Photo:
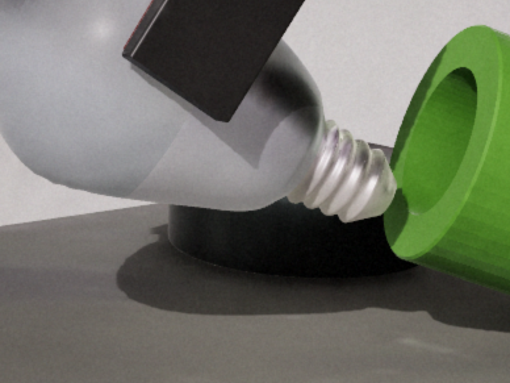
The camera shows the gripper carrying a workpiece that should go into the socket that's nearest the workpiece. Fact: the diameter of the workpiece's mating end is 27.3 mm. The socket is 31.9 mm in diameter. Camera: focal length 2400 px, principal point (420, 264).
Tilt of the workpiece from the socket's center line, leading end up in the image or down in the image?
Down
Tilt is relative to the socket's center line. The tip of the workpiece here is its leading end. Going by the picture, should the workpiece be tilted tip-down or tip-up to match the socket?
tip-up
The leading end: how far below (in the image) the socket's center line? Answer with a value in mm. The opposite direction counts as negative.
14.5
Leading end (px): (390, 200)
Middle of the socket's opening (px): (439, 140)
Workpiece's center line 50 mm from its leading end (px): (173, 88)
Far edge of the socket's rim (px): (412, 132)
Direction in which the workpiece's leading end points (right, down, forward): [0.83, 0.42, 0.36]
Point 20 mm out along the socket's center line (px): (350, 109)
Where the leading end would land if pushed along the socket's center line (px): (417, 209)
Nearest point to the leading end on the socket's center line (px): (412, 131)
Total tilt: 8 degrees
